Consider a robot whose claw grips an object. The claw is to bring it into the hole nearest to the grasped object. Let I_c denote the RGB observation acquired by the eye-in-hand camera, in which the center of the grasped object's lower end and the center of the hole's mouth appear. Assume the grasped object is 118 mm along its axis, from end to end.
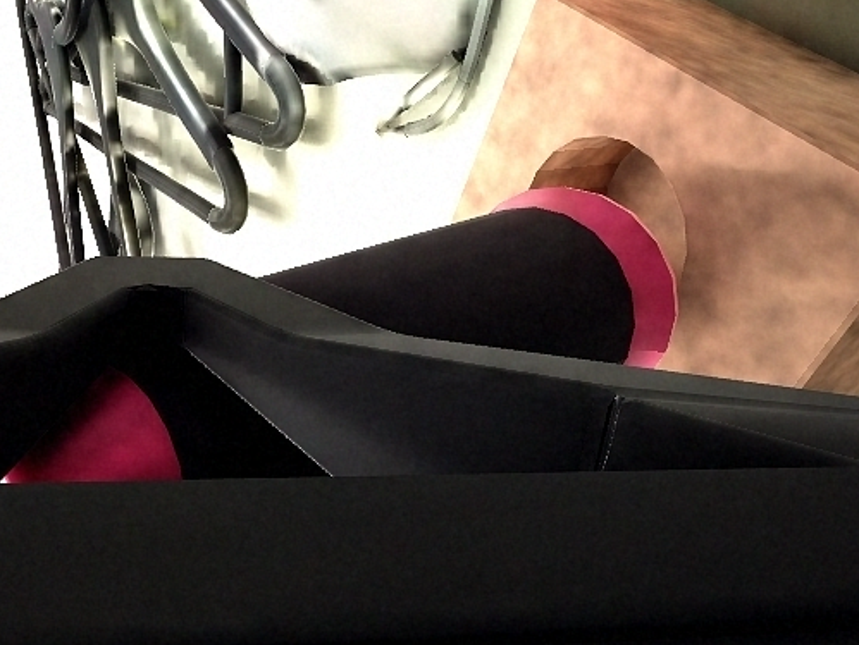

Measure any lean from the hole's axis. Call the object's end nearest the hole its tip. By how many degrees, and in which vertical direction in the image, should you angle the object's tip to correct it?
6° down
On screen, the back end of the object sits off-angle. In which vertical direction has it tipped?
Down
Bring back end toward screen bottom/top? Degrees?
Toward screen top, 6°
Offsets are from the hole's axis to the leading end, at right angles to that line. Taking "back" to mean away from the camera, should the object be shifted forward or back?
back
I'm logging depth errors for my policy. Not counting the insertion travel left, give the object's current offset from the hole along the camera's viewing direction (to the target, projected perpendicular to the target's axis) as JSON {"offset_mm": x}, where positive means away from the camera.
{"offset_mm": -9}
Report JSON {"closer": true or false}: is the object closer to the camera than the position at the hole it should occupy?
{"closer": true}
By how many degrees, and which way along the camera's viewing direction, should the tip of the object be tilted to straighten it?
18° toward the camera
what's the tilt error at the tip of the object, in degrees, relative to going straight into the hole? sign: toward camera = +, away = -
-18°
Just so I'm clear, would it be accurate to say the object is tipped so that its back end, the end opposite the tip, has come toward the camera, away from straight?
Yes
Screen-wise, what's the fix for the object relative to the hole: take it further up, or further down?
Take it further up on the screen.
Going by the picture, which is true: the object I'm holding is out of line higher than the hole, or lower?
lower
